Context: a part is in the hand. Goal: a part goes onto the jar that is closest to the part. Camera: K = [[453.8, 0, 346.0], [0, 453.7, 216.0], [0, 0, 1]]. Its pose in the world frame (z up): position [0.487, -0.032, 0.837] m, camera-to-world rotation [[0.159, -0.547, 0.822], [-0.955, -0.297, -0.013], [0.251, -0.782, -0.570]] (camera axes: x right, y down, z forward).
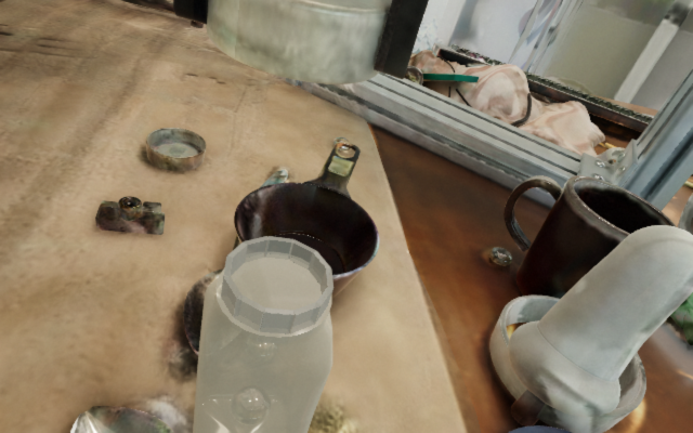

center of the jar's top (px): [280, 271]
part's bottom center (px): [296, 49]
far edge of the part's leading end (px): [304, 25]
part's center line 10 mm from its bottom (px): [304, 4]
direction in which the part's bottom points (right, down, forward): [-0.23, 0.77, 0.59]
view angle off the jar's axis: 46°
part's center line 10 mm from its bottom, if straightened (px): [305, 4]
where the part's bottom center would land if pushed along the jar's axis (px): [256, 260]

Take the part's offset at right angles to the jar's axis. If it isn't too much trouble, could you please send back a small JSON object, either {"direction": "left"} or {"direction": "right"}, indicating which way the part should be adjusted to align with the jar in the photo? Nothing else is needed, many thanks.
{"direction": "right"}

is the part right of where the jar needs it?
no

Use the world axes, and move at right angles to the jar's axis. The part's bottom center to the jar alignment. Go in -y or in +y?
-y

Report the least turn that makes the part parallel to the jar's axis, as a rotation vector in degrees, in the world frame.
[1, 1, 0]

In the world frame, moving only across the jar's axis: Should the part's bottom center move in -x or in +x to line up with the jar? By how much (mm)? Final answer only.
1.9 mm -x

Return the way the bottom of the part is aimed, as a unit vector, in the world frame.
[0.02, -0.01, -1.00]

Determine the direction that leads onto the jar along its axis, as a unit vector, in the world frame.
[0.00, 0.00, -1.00]

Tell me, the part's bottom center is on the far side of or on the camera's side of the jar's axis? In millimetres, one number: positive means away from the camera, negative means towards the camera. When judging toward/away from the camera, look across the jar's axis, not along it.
+3.3

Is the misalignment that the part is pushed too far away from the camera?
Yes
